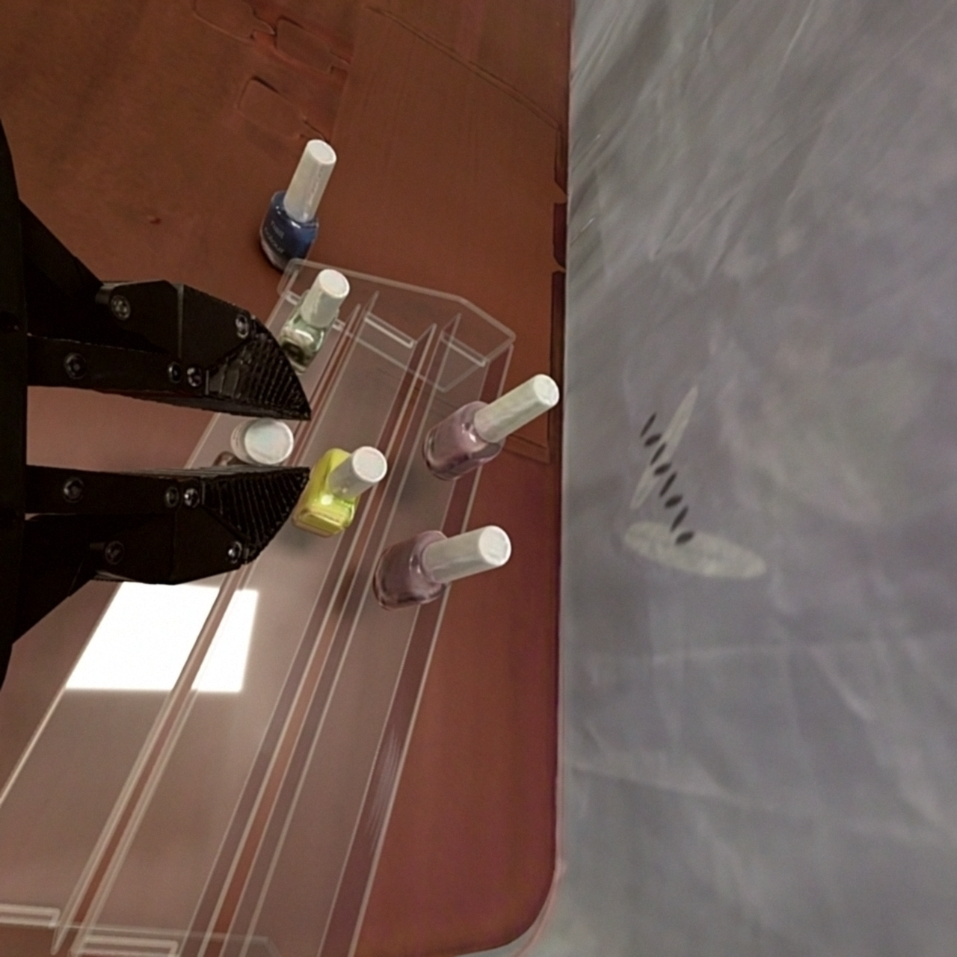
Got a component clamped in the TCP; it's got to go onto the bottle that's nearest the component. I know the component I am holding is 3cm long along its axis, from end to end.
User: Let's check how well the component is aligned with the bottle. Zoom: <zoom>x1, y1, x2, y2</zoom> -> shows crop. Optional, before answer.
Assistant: <zoom>180, 350, 350, 520</zoom>
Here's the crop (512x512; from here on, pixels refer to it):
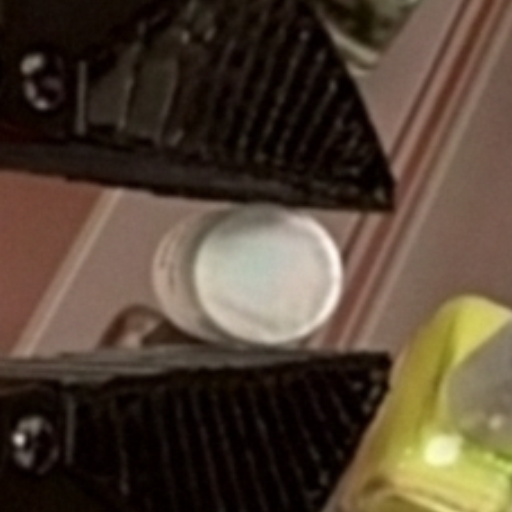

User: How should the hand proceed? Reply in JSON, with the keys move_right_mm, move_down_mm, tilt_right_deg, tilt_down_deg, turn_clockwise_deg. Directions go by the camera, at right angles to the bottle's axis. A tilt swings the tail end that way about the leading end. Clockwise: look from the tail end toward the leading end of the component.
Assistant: {"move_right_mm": 0.5, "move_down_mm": 3.4, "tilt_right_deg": 0, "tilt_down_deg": -20, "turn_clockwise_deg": 0}

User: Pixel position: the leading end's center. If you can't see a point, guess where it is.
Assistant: (224, 276)

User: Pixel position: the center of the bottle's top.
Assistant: (187, 357)

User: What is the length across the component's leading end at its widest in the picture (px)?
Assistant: 141 px

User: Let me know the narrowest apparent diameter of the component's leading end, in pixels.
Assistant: 130 px

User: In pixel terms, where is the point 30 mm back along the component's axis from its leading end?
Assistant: (267, 275)

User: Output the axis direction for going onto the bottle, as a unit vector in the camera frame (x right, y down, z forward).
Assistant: [-0.55, 0.28, 0.79]

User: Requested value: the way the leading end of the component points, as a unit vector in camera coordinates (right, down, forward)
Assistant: [-0.52, -0.06, 0.85]

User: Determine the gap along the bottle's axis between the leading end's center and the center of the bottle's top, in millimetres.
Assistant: 23.6 mm

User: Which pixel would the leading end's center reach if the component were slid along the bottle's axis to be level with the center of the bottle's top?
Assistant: (186, 333)
